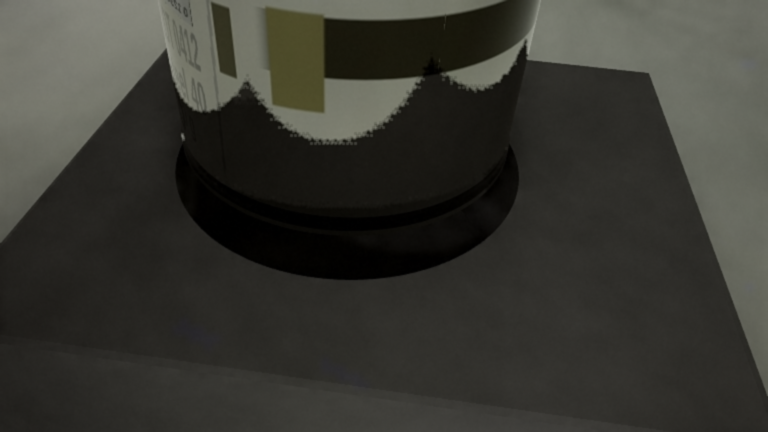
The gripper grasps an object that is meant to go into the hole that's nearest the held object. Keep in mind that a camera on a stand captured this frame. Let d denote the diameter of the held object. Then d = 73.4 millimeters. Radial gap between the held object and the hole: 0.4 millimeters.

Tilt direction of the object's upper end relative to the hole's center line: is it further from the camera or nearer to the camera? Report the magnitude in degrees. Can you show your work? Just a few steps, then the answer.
If it were straight, the object would be seen about 56° from end-on
It's seen about 56° from end-on
Its upper end leans 56 - 56 = 0°
So: 0 degrees
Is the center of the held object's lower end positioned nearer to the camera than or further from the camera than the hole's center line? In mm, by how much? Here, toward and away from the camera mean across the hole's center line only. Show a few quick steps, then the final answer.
Lower end at [348, 124], hole at [350, 155]
Gap along the axis ≈ 1.5 mm
Pushed straight in, it lands at [348, 130]
Its miss has a component of 25.0 px further from the camera
Scale that way ≈ 2.57 px/mm
Offset = 25.0 / 2.57 = 9.7 mm
So: further, 9.7 mm
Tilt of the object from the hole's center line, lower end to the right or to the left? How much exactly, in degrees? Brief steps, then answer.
Lower end at [348, 124]
20 mm back along its center line: [350, 44]
If it were straight, that would be at [349, 44]
The difference has a component of 0.8 px to the right
At about 4.79 px/mm, that's 0.8 / 4.79 = 0.2 mm
Its upper end leans asin(0.2 / 20) = 1° that way, so its lower end points to the left
So: left, 1 degree
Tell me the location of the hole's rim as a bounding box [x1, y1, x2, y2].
[175, 71, 518, 278]
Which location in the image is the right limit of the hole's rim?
[515, 158]
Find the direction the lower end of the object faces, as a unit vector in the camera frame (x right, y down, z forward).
[-0.06, 0.74, 0.67]
